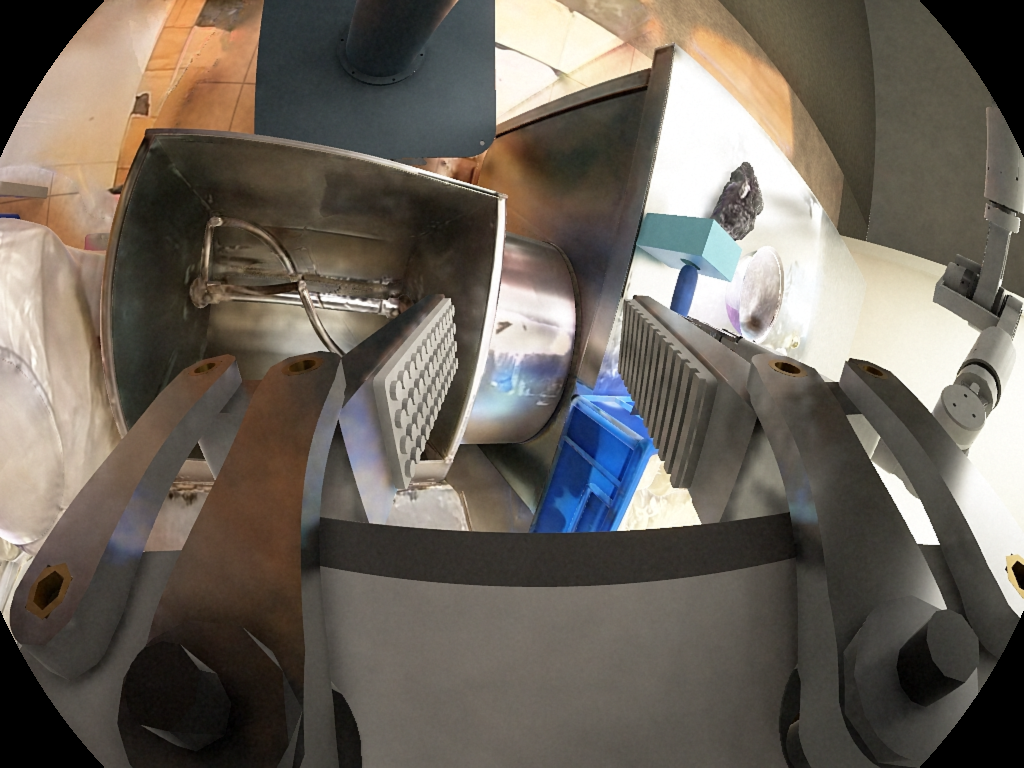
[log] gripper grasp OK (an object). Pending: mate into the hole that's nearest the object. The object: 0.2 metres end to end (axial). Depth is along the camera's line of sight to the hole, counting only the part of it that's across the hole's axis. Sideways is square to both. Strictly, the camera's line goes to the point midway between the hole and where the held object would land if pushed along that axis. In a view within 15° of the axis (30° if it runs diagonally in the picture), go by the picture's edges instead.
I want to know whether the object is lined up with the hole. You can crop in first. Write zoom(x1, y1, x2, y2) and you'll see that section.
zoom(650, 240, 750, 340)
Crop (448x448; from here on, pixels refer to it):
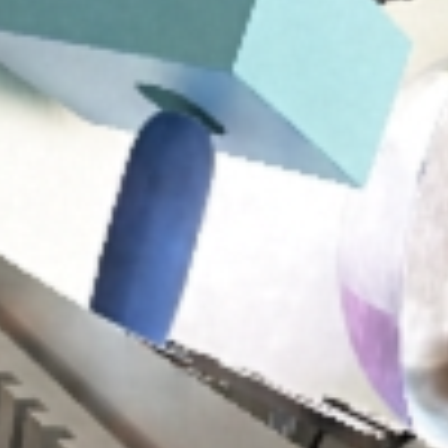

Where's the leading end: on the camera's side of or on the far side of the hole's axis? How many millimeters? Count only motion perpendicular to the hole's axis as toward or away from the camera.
Can't tell exactly from this view: somewhere between 18.0 mm to the camera's side and 5.0 mm to the far side. A closer look or another angle would help.

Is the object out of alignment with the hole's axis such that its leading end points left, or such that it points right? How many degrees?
left, 5°

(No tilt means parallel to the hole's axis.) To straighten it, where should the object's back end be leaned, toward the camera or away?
It should be leaned toward the camera.

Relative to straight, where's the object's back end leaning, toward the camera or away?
It's leaning away from the camera.
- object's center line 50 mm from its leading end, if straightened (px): (125, 279)
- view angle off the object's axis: 83°
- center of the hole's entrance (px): (181, 109)
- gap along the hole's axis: 1.6 mm
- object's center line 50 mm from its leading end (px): (139, 286)
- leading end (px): (185, 115)
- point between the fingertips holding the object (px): (117, 366)
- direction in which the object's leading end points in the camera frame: [0.23, -0.93, -0.29]
